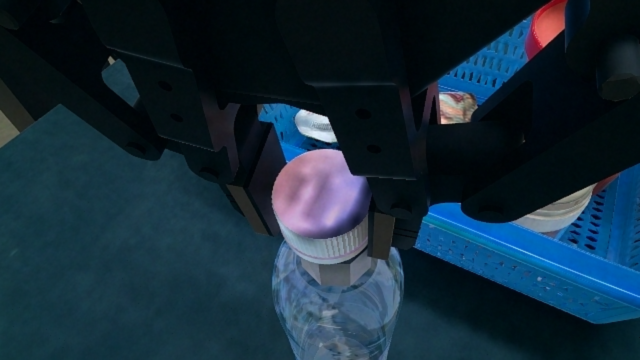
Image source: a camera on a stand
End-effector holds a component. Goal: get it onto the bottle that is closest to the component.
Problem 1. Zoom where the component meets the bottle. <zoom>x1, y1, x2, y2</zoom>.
<zoom>210, 140, 390, 320</zoom>
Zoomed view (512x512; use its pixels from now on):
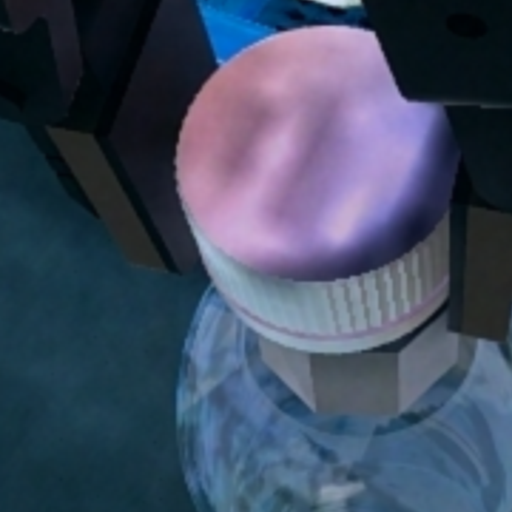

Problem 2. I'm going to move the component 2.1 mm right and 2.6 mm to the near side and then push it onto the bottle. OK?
Not yet. Tilt the component's upper end 2.8 deg right and 8.4 deg to the far side, pivoting on its bottom. Then make that move, and guide it straight on.
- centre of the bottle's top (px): (355, 257)
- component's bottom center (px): (335, 223)
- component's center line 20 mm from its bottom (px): (320, 144)
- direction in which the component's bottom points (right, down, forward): [0.10, 0.49, 0.86]
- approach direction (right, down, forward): [0.06, 0.62, 0.78]
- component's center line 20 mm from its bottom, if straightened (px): (327, 120)
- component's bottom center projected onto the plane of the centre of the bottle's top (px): (337, 240)
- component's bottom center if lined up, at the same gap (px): (354, 241)
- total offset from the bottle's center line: 3.4 mm
